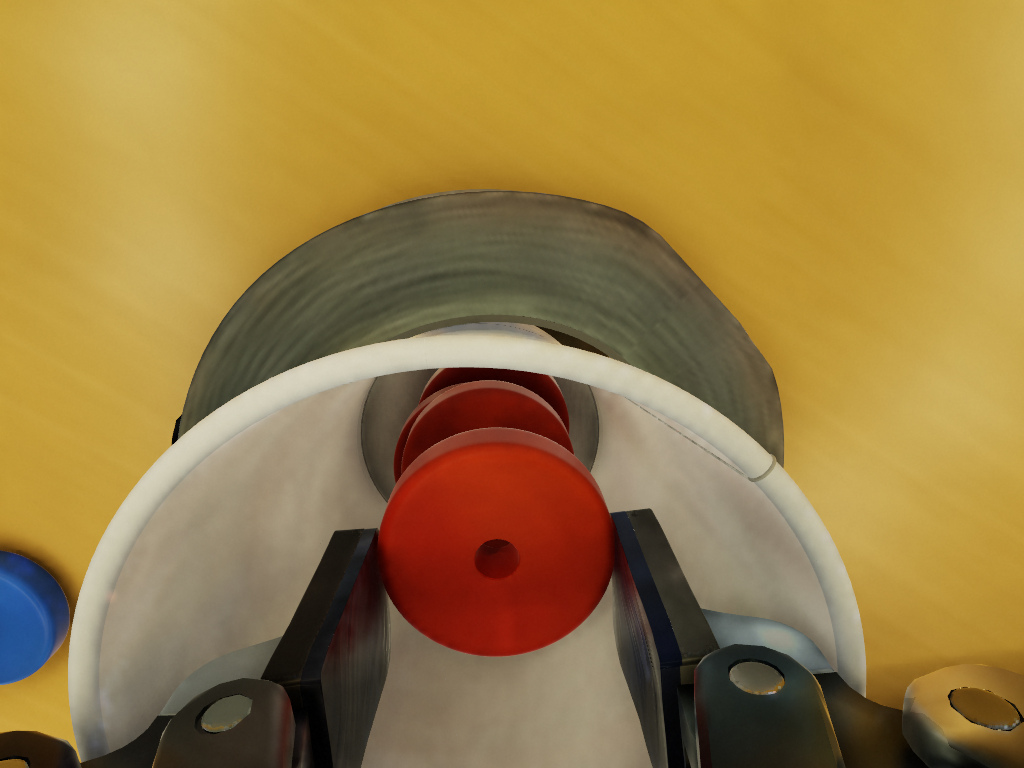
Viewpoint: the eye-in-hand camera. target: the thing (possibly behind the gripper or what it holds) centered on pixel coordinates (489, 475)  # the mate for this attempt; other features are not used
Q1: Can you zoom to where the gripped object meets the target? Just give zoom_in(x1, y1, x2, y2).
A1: zoom_in(270, 260, 730, 720)
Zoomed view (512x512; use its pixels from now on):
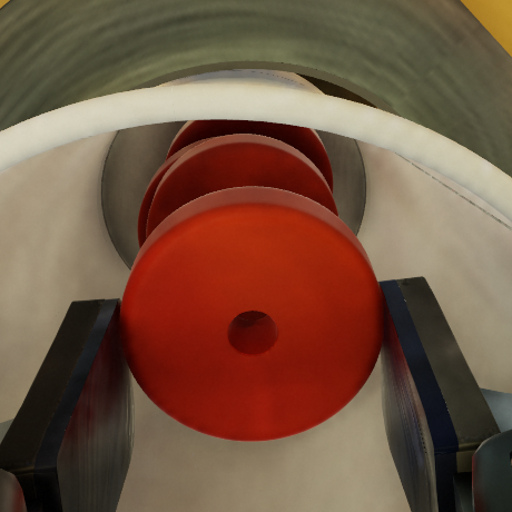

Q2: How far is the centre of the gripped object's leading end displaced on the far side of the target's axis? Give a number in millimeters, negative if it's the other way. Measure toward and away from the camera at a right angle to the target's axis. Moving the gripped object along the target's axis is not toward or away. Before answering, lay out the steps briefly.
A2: Leading end at (252, 299), target at (243, 239)
Gap along the axis ≈ 29.9 mm
Pushed straight on, it lands at (249, 226)
Its miss has a component of 13.5 px closer to the camera
Scale that way ≈ 4.97 px/mm
Offset = 13.5 / 4.97 = 2.7 mm
=> -2.7
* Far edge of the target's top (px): (246, 327)
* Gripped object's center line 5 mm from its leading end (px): (252, 315)
